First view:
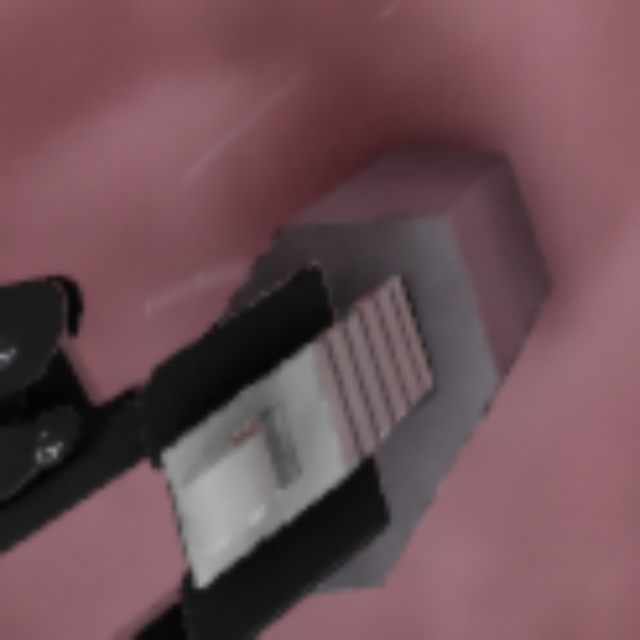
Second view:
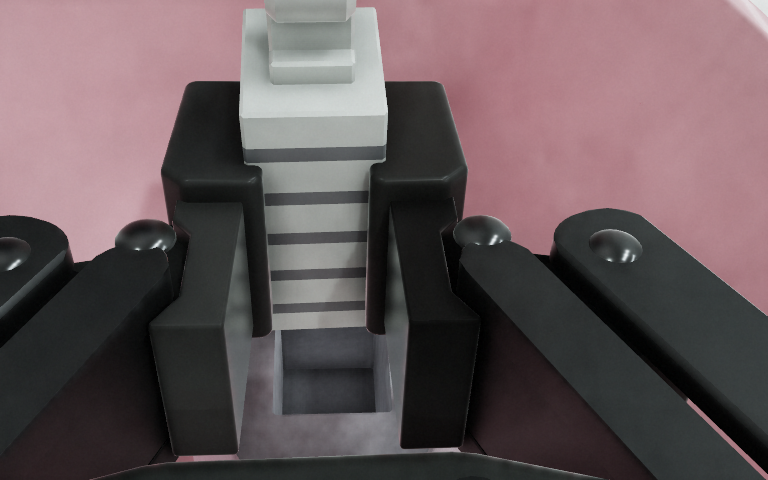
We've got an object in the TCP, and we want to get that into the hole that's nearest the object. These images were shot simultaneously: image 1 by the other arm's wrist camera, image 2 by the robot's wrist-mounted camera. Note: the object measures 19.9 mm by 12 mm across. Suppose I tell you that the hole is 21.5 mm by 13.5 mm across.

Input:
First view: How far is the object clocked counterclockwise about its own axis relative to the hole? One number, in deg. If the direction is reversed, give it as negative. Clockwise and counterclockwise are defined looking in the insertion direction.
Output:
1
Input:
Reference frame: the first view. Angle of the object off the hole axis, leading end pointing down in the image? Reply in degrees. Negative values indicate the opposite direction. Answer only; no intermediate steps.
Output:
-1
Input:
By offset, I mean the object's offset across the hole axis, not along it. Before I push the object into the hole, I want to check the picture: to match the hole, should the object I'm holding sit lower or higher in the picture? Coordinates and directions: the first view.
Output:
lower
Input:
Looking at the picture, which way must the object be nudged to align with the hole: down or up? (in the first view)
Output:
Down
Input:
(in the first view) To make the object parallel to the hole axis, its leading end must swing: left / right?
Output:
left
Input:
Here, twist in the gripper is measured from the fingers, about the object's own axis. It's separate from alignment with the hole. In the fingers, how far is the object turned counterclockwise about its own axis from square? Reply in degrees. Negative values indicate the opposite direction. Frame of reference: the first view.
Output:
1
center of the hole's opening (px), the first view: (330,398)
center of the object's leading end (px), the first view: (327,392)
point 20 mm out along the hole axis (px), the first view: (297,439)
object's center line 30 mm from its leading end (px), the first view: (249,470)
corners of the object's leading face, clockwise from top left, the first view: (218,402), (398,273), (433,382), (251,520)
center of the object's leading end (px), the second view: (317,253)
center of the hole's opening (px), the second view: (331,335)
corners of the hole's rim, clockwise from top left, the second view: (277,268), (381,267), (392,412), (272,414)
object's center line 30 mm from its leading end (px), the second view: (311,37)
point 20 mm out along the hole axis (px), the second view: (333,222)
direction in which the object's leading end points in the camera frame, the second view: [-0.05, 0.61, 0.79]
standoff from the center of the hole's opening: 12.5 mm
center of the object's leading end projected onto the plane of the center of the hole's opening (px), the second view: (317,320)
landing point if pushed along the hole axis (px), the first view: (346,369)
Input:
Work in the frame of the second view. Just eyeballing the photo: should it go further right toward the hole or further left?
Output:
It should go further right.
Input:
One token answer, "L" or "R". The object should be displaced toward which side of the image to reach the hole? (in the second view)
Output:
R
